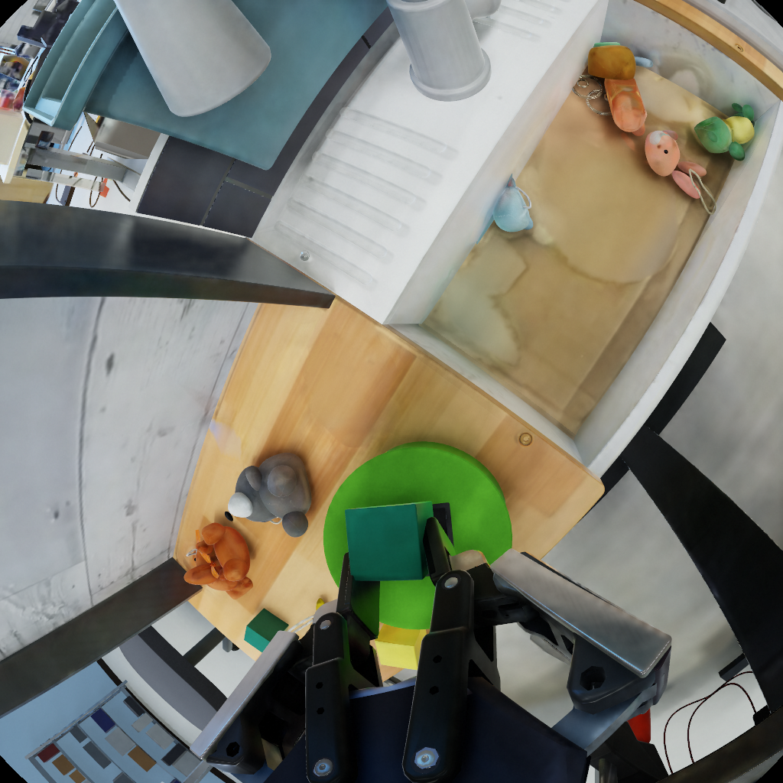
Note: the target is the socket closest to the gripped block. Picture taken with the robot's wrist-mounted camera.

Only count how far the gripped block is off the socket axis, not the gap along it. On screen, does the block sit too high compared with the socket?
Yes
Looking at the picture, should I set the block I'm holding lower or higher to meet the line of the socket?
lower
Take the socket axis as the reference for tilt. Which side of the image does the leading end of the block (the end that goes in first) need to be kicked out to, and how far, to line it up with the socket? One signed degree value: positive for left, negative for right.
11°
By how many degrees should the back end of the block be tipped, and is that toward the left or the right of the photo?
11°, toward the right.
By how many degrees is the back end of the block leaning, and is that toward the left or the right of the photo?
11°, toward the left.
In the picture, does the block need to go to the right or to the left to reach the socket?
It needs to go to the right.
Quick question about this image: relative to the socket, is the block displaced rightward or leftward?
It's displaced leftward.
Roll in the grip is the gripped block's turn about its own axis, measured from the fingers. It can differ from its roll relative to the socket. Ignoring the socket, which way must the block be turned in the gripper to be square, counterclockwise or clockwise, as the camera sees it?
It must be turned counterclockwise in the gripper.
